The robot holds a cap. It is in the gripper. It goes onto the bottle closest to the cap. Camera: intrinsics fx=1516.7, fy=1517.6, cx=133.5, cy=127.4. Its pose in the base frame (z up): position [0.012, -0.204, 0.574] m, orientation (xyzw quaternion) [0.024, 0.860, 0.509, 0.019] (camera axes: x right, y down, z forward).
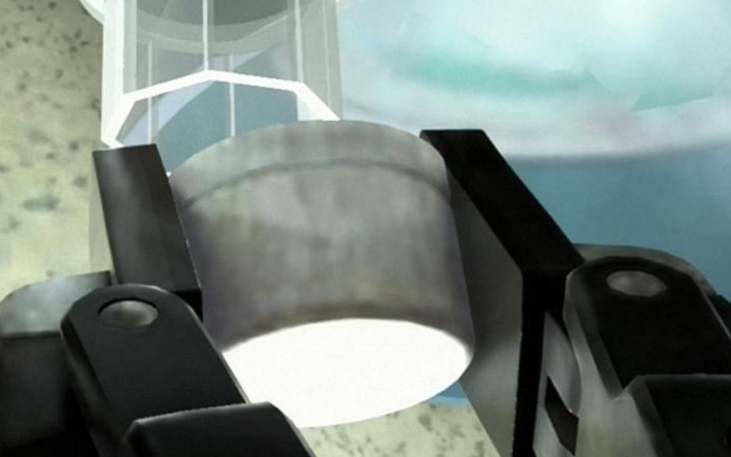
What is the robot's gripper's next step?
Tilt the cap's rear end 5 deg left, pivoting on its leading end. Shift the cap 8.3 mm left and 3.1 mm to the near side. Then guide it straight on.
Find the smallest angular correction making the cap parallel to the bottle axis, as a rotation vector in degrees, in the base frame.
[0, 5, 0]
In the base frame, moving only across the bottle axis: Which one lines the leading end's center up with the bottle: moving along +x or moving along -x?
+x
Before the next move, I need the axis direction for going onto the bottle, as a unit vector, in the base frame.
[0.00, 0.00, -1.00]
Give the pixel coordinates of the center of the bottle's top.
[221, 133]
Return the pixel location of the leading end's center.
[299, 188]
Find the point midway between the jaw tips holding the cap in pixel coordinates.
[285, 216]
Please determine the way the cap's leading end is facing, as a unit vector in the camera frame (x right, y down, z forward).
[-0.08, -0.87, 0.49]
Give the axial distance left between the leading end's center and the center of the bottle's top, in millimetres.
5.6 mm
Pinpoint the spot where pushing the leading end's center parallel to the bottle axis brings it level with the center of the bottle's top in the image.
[297, 143]
